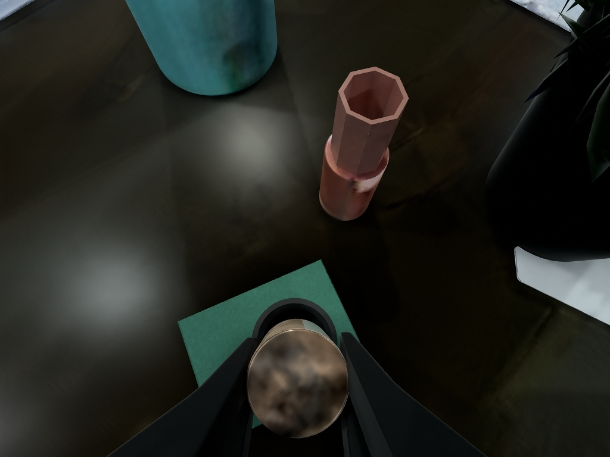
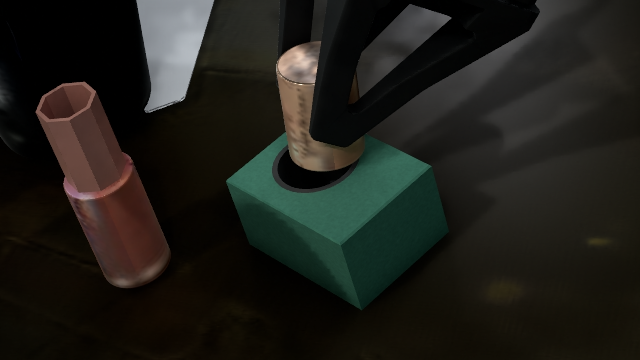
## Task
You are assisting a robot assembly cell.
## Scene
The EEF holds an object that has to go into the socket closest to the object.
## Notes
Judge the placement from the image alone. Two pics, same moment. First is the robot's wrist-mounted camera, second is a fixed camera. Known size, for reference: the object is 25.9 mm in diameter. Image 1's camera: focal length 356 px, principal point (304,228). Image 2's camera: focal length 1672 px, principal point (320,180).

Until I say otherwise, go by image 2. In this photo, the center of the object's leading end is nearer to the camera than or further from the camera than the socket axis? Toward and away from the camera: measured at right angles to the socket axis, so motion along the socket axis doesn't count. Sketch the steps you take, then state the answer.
Leading end at (327,149), socket at (315,161)
Gap along the axis ≈ 2.4 mm
Pushed straight in, it lands at (329,154)
Its miss has a component of 2.7 px further from the camera
Scale that way ≈ 1.88 px/mm
Offset = 2.7 / 1.88 = 1.4 mm
Answer: Further

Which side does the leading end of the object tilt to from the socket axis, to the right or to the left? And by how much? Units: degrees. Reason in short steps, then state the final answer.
Leading end at (327,149)
30 mm back along its center line: (317,76)
If it were straight, that would be at (306,81)
The difference has a component of 12.1 px to the right
At about 3.05 px/mm, that's 12.1 / 3.05 = 4.0 mm
Its back end leans asin(4.0 / 30) = 8° that way, so its leading end points to the left
Answer: 8° left

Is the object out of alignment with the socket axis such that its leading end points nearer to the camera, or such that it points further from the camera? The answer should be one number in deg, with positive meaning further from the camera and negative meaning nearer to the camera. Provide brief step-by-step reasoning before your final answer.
Leading end at (327,149)
30 mm back along its center line: (317,76)
If it were straight, that would be at (306,81)
The difference has a component of 2.6 px further from the camera
At about 1.84 px/mm, that's 2.6 / 1.84 = 1.4 mm
Its back end leans asin(1.4 / 30) = 3° that way, so its leading end points nearer to the camera
Answer: -3

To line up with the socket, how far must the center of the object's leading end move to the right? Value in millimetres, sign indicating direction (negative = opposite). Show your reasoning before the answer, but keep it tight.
Leading end at (327,149), socket at (315,161)
Gap along the axis ≈ 2.4 mm
Pushed straight in, it lands at (329,154)
Its miss has a component of 15.0 px to the right
Scale that way ≈ 2.94 px/mm
Offset = 15.0 / 2.94 = 5.1 mm
Answer: -5.1
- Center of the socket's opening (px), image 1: (294,341)
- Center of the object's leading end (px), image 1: (296,357)
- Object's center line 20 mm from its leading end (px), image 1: (297,369)
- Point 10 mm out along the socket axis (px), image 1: (293,340)
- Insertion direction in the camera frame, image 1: [-0.01, 0.32, 0.95]
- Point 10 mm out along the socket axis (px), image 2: (308,139)
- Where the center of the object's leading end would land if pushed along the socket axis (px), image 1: (296,356)

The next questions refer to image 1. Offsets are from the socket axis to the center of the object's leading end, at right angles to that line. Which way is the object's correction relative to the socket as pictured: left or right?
Left

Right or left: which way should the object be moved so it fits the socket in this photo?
left

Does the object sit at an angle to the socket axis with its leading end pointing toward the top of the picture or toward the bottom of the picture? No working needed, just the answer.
Up
